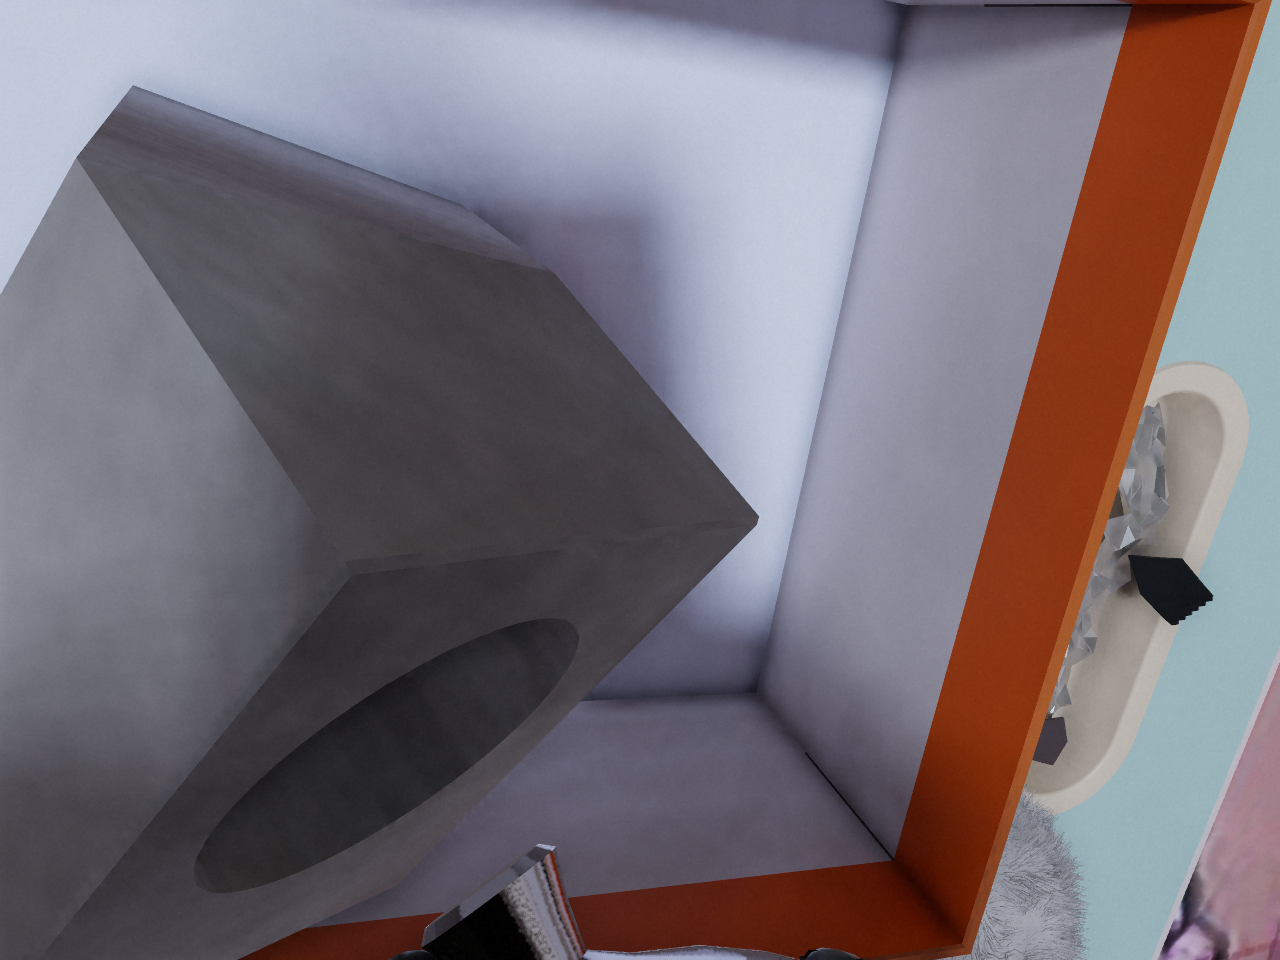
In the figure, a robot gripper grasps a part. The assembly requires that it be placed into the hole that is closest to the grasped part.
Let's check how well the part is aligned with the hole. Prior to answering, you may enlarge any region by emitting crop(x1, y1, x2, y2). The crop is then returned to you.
crop(60, 300, 720, 960)
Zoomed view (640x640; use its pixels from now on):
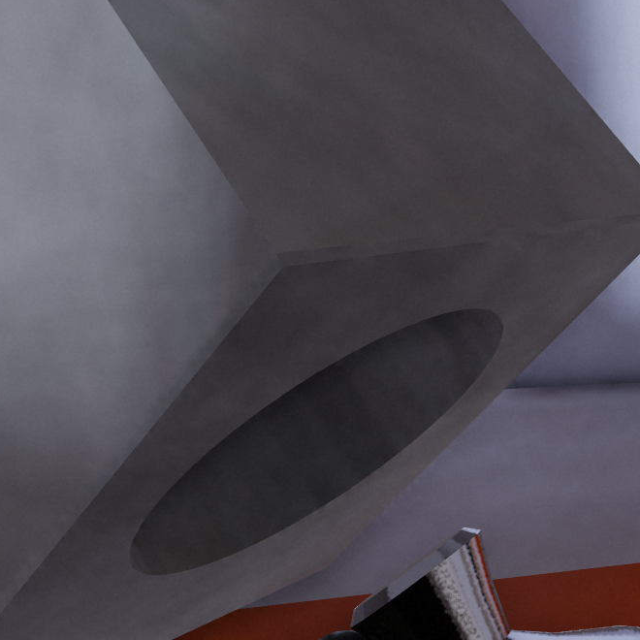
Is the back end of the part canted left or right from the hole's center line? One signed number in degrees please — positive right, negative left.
0
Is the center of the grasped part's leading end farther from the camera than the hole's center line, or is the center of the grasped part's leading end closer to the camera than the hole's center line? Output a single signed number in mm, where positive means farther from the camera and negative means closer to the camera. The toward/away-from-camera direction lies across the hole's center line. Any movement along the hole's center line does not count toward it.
2
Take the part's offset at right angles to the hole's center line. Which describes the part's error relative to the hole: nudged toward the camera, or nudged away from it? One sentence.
It's nudged away from the camera.
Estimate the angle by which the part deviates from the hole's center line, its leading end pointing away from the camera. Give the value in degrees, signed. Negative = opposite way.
-10
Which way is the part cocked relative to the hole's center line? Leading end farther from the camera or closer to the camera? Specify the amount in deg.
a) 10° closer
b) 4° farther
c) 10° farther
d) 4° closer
a
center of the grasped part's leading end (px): x=409, y=567
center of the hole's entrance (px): x=331, y=443
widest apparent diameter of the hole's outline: 445 px
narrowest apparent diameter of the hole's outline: 115 px
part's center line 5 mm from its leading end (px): x=443, y=619
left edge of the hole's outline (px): x=140, y=572
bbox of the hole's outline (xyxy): [129, 309, 502, 575]
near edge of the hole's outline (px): x=295, y=386
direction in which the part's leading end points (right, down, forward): [-0.58, -0.80, 0.18]
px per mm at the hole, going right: 12.2
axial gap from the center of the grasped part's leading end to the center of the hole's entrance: 12 mm
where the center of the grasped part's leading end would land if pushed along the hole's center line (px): x=334, y=449
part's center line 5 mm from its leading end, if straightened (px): x=443, y=619
